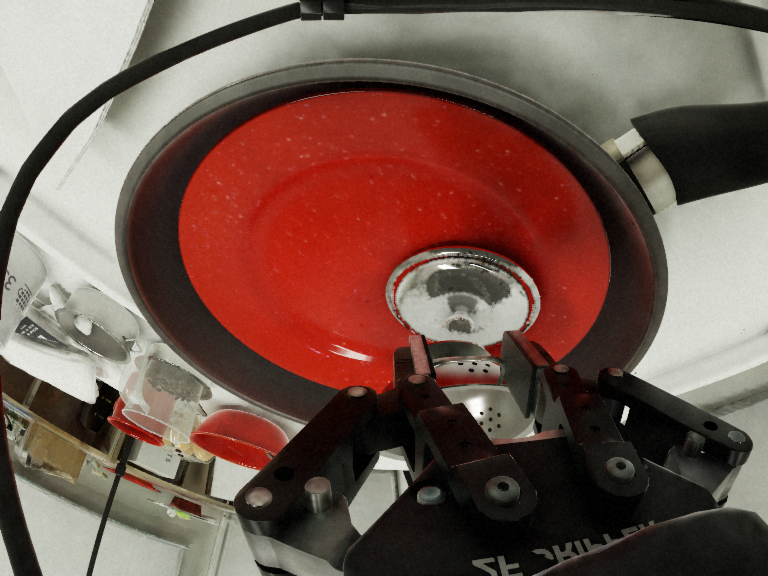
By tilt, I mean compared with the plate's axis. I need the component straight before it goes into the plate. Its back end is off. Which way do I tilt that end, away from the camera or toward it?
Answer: Away from the camera.
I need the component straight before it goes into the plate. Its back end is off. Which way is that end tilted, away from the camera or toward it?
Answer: Toward the camera.
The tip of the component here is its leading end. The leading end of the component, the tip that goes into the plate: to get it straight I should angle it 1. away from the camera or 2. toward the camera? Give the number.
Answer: 2
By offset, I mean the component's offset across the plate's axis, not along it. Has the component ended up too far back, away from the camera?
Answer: Yes
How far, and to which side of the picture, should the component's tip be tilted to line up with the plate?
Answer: 9° to the right
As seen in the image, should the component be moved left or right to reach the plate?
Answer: Left
